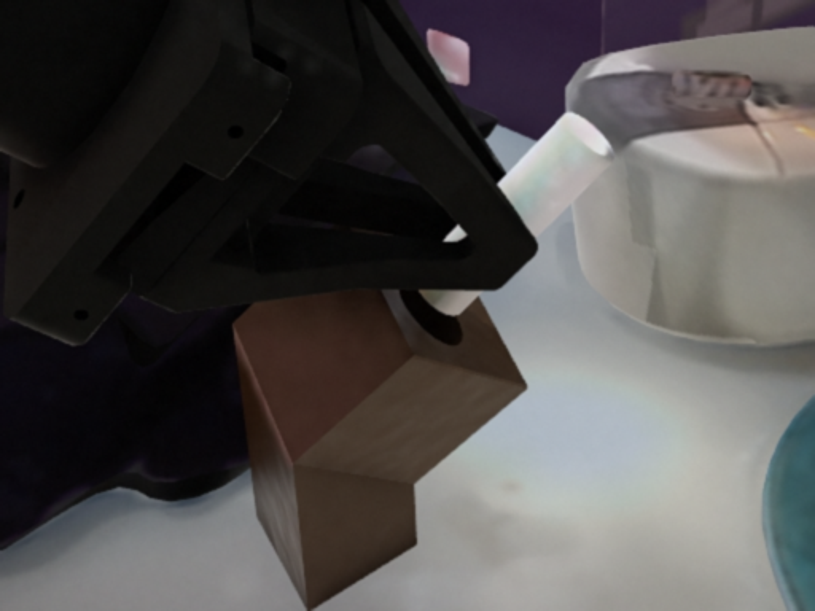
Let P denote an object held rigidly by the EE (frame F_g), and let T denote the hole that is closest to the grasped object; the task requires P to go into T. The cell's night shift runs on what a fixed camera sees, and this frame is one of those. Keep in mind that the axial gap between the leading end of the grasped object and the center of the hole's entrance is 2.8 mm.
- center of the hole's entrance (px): [430, 310]
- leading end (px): [437, 292]
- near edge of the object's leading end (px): [426, 302]
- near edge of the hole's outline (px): [417, 322]
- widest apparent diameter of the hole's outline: 87 px
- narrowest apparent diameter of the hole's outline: 34 px
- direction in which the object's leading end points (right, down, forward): [-0.61, 0.63, 0.47]
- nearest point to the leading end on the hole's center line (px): [439, 302]
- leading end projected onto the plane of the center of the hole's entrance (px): [428, 300]
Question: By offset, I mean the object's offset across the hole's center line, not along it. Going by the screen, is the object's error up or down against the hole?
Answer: The error is up on the screen.
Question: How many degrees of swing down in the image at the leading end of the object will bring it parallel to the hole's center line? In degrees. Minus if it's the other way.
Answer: -3
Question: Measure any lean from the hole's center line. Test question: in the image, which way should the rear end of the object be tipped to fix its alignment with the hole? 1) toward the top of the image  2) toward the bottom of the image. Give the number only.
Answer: 2
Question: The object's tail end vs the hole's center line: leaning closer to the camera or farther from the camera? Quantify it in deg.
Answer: closer, 4°
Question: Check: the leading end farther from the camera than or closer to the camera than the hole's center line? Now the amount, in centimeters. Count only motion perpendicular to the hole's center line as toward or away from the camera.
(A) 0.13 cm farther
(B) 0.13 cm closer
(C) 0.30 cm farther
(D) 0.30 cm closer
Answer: C
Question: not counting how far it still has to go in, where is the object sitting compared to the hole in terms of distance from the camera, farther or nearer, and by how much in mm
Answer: farther, 3.0 mm
